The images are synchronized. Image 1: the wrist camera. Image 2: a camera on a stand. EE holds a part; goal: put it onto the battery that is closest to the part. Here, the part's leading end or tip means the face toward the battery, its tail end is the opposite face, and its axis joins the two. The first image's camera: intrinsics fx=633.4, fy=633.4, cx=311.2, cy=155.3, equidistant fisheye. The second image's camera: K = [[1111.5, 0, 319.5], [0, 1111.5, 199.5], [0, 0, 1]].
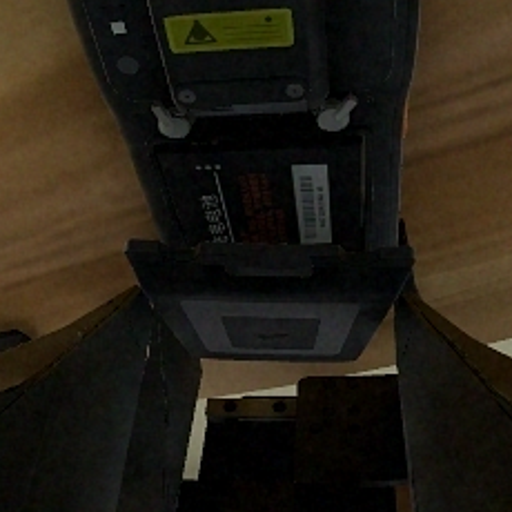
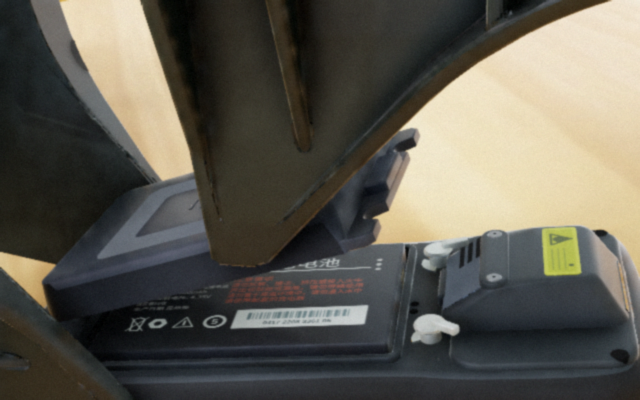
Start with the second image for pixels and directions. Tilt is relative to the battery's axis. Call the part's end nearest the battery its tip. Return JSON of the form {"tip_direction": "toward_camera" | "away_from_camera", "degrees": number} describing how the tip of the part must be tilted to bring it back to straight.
{"tip_direction": "away_from_camera", "degrees": 5}
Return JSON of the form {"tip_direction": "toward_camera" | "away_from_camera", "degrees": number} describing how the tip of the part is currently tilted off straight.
{"tip_direction": "toward_camera", "degrees": 5}
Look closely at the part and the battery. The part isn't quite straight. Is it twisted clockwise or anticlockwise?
clockwise
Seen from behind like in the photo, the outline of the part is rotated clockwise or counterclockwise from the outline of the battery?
clockwise
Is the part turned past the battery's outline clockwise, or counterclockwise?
clockwise
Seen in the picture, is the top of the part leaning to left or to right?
left
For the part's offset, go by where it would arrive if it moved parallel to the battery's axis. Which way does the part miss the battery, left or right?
left
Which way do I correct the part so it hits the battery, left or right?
right
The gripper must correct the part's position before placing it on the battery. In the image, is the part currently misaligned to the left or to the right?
To the left
